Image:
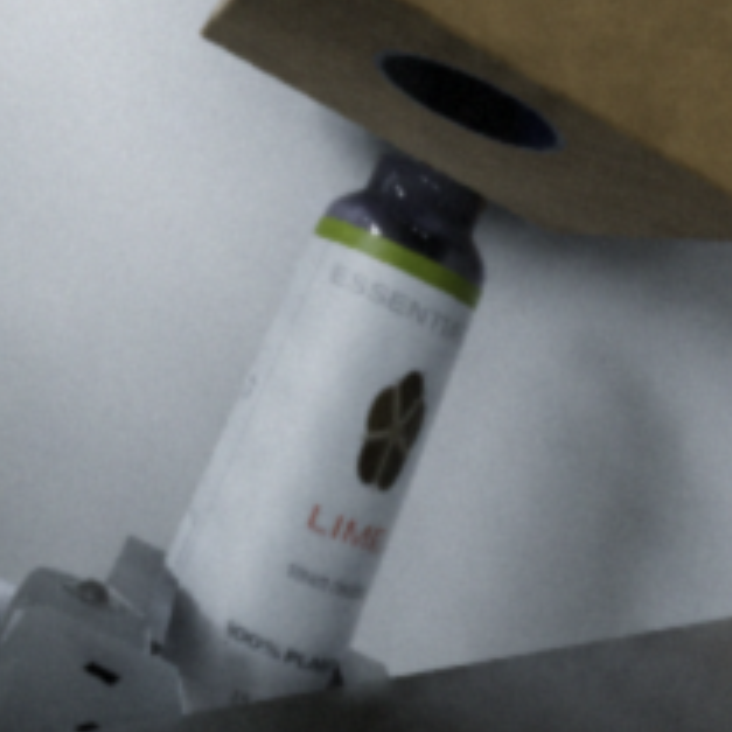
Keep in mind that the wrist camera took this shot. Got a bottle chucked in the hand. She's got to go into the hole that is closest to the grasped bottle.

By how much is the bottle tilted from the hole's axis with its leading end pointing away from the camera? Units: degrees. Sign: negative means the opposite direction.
-1
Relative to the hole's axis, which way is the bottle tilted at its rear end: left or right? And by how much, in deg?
1° right
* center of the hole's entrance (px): (467, 103)
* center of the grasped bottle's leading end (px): (432, 179)
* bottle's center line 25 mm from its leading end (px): (355, 364)
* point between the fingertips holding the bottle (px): (213, 696)
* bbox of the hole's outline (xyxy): [381, 54, 557, 149]
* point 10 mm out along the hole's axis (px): (437, 169)
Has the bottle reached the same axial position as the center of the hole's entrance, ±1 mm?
no
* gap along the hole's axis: 11.2 mm
